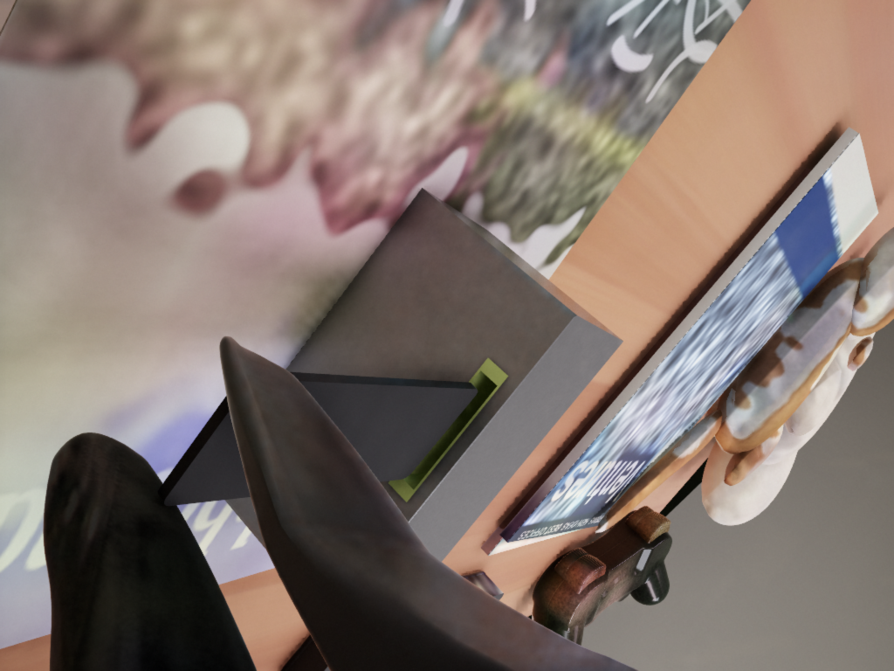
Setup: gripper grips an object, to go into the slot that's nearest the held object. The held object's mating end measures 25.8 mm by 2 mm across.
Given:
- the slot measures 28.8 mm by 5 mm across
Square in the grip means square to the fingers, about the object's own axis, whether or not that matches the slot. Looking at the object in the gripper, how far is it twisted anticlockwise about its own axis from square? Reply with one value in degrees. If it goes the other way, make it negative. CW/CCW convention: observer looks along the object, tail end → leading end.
1
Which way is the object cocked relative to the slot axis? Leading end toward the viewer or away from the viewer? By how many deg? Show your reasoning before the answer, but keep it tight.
Leading end at [440, 431]
50 mm back along its center line: [279, 437]
If it were straight, that would be at [307, 417]
The difference has a component of 27.2 px away from the viewer
At about 5.24 px/mm, that's 27.2 / 5.24 = 5.2 mm
Its tail end leans asin(5.2 / 50) = 6° that way, so its leading end points toward the viewer
Final answer: Toward, 6 deg
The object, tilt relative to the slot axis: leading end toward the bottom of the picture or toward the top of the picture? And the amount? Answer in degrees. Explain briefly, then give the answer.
Leading end at [440, 431]
50 mm back along its center line: [279, 437]
If it were straight, that would be at [307, 417]
The difference has a component of 22.6 px toward the bottom of the picture
At about 6.32 px/mm, that's 22.6 / 6.32 = 3.6 mm
Its tail end leans asin(3.6 / 50) = 4° that way, so its leading end points toward the top of the picture
Final answer: Up, 4 deg
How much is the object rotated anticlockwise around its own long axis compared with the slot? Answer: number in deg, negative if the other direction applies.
-3
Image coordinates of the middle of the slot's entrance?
[446, 430]
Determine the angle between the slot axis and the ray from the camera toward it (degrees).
25 deg
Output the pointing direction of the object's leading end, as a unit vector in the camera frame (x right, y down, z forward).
[0.51, 0.07, 0.86]
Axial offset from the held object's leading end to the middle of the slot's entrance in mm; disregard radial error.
2.7 mm
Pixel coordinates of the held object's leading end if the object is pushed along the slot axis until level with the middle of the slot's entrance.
[446, 431]
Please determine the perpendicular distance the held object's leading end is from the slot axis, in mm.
0.3 mm
